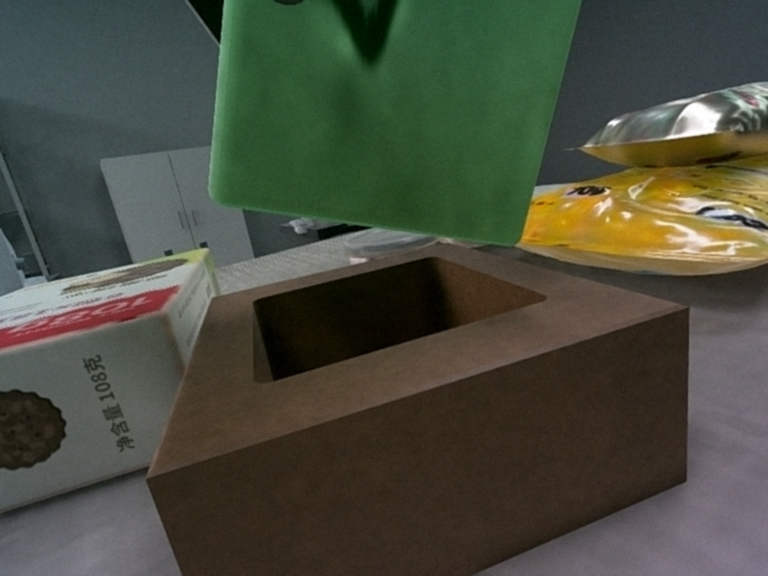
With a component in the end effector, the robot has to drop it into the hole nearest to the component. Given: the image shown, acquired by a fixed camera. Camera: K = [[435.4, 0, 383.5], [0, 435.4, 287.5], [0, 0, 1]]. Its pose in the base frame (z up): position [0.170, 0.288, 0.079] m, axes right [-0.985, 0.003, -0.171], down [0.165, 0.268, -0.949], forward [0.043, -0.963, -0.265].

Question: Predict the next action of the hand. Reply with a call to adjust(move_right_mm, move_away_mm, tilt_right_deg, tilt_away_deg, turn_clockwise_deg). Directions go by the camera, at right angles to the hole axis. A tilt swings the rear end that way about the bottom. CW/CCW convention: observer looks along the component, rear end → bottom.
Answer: adjust(3.2, 0.3, -20, -1, 3)
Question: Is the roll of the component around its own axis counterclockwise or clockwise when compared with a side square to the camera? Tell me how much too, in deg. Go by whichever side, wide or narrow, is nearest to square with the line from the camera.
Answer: 15 degrees counterclockwise
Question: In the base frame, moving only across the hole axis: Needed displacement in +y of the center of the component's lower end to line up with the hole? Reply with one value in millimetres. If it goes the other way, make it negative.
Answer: -0.5
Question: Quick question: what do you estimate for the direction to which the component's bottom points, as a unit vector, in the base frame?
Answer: [0.34, 0.04, -0.94]
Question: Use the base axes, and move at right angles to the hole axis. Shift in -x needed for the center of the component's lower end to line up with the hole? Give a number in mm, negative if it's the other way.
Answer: 3.1
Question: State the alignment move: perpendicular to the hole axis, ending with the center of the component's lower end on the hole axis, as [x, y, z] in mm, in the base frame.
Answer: [-3.1, -0.5, 0.0]
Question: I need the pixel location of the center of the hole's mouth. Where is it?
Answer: (374, 299)
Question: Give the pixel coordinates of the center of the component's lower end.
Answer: (346, 211)
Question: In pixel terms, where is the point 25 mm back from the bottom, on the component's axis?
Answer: (360, 116)
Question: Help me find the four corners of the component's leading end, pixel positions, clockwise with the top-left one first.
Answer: (215, 182), (408, 213), (527, 250), (208, 205)
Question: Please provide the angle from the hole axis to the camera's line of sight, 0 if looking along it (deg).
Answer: 73
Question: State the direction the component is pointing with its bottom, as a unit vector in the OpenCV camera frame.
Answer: [-0.18, 0.96, 0.23]
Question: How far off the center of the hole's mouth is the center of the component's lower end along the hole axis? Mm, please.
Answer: 26.7 mm
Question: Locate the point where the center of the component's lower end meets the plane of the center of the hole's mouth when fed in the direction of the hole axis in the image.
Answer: (363, 301)
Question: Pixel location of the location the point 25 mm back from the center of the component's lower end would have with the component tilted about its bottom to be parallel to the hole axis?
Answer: (327, 115)
